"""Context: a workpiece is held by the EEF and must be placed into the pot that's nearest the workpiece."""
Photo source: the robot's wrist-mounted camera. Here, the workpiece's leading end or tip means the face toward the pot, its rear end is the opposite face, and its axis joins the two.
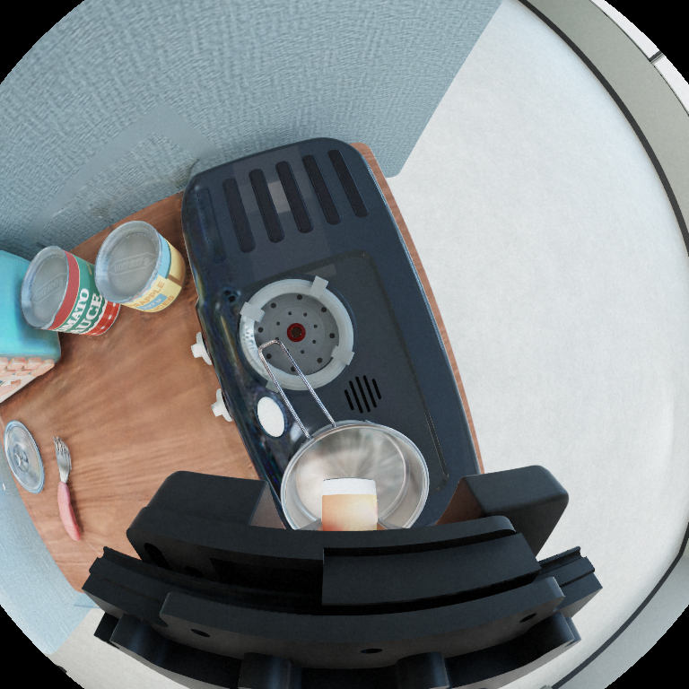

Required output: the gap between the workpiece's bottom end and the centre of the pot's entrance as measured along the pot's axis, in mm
24
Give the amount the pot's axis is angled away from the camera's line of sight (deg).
29
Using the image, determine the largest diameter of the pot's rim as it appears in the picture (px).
141
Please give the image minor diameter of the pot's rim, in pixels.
120
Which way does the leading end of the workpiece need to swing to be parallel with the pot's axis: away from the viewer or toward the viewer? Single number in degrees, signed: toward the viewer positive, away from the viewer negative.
-9
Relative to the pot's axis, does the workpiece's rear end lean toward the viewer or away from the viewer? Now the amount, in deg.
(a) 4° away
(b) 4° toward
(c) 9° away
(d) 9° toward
c
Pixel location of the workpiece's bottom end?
(347, 516)
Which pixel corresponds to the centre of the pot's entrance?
(358, 496)
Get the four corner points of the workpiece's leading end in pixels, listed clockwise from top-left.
(321, 476), (374, 475), (369, 548), (325, 549)
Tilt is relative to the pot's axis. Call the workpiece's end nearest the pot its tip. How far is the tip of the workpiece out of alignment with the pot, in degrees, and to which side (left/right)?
10 degrees, right
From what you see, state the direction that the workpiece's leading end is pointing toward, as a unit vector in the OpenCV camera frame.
[-0.02, -0.16, 0.99]
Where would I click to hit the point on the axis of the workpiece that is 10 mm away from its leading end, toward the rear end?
(348, 528)
